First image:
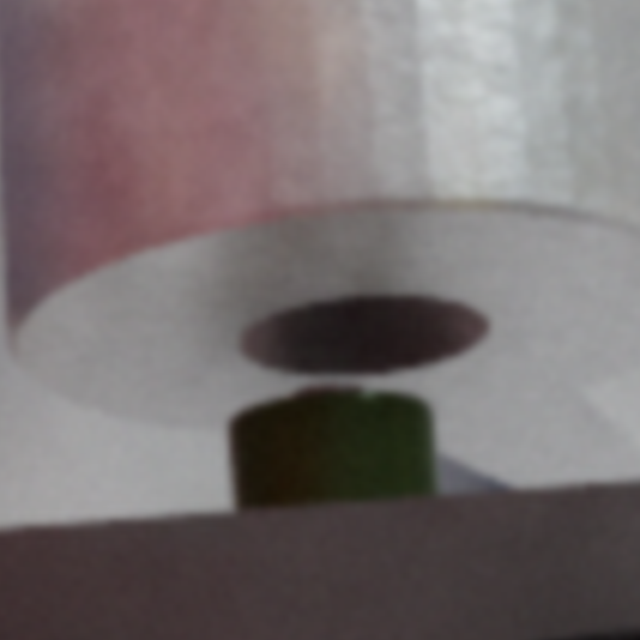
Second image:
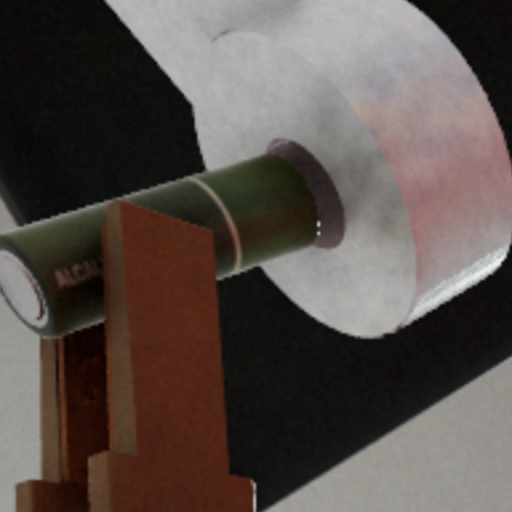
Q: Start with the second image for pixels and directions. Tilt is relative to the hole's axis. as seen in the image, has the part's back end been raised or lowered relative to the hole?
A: it's been raised.
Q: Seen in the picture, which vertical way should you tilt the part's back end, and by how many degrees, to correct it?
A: Down, 6°
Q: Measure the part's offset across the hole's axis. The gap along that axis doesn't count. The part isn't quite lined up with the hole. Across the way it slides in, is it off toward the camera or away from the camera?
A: toward
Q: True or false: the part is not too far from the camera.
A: True
